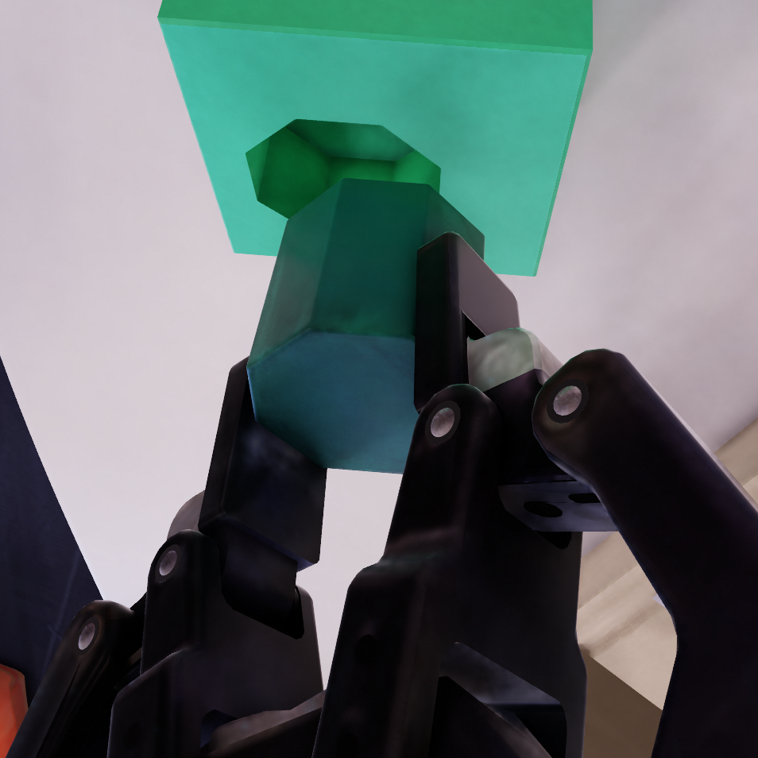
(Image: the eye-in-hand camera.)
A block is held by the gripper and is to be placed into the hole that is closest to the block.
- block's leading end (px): (385, 257)
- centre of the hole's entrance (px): (345, 185)
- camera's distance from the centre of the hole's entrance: 19.3 cm
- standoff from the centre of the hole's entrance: 18.9 mm
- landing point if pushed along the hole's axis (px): (394, 181)
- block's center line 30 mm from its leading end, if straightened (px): (369, 393)
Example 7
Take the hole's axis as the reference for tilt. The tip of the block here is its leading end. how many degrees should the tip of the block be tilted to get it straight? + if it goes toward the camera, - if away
+16°
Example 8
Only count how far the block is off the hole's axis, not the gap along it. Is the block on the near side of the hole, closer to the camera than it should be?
Yes
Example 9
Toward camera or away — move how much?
3.8 mm away from the camera.
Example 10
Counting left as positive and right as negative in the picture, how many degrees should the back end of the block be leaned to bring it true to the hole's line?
-2°
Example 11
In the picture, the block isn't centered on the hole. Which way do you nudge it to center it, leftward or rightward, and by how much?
Leftward, 10.3 mm
